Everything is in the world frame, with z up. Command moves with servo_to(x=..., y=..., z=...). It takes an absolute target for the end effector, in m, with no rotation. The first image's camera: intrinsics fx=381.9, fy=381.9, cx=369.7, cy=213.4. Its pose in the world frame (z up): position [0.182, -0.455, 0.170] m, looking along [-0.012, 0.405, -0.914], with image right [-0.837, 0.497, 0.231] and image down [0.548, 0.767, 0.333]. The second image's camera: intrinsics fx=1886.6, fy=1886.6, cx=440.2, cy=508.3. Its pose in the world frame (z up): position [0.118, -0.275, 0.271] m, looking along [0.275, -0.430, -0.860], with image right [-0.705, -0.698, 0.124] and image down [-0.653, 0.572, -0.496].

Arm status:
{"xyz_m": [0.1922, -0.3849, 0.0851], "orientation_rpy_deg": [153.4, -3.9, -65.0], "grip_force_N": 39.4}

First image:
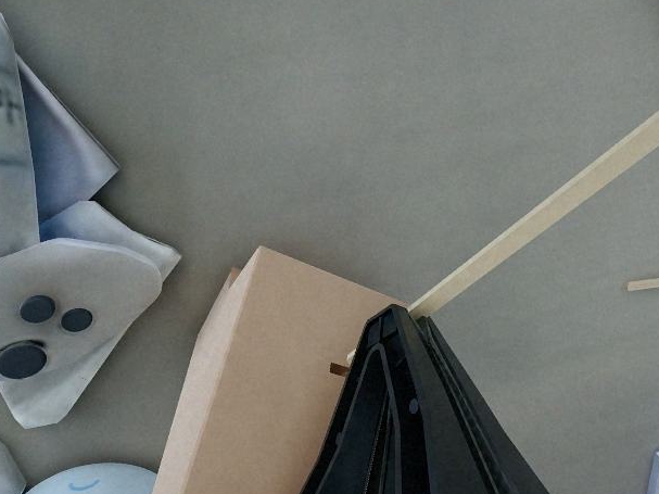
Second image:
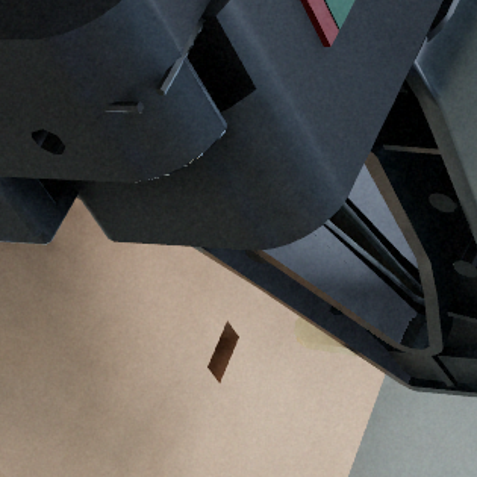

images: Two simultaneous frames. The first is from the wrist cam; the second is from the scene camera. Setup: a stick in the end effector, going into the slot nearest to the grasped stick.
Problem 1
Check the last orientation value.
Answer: [153.4, -3.9, -65.0]
